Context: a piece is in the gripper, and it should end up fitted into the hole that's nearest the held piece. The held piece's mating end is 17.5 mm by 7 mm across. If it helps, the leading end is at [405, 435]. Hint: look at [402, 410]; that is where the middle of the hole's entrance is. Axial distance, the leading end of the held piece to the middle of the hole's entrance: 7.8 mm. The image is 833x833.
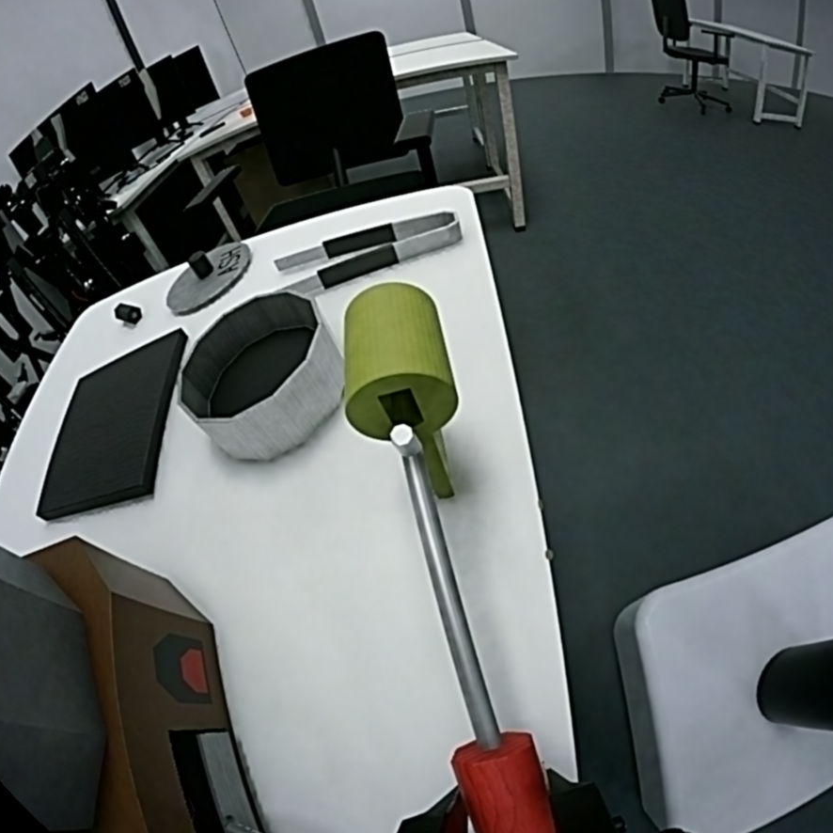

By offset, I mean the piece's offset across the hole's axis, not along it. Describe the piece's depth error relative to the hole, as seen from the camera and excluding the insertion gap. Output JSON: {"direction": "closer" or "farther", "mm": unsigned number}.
{"direction": "farther", "mm": 2.9}
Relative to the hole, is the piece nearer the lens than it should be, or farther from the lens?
Farther
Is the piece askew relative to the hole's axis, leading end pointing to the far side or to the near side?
near side
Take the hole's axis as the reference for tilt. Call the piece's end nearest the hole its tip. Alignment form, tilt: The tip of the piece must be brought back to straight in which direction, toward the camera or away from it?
The tip must be brought back 9° away from the camera.
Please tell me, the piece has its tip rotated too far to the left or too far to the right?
Too far to the left.
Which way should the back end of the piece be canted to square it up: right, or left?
It should be canted left.
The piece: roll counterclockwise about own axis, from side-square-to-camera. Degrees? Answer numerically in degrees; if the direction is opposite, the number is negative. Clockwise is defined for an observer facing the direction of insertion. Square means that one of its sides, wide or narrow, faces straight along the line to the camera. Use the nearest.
8
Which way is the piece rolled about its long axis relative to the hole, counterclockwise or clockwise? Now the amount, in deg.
1 deg clockwise
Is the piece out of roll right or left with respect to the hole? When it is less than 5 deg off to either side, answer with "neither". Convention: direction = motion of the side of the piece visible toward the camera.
neither
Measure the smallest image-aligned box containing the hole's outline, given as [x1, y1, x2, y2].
[378, 388, 423, 429]
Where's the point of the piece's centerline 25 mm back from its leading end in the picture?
[422, 507]
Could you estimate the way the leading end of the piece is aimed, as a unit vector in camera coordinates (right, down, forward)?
[-0.25, -0.83, 0.50]
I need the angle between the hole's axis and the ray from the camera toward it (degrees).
54
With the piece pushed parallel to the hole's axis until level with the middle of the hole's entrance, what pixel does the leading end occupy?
[403, 416]
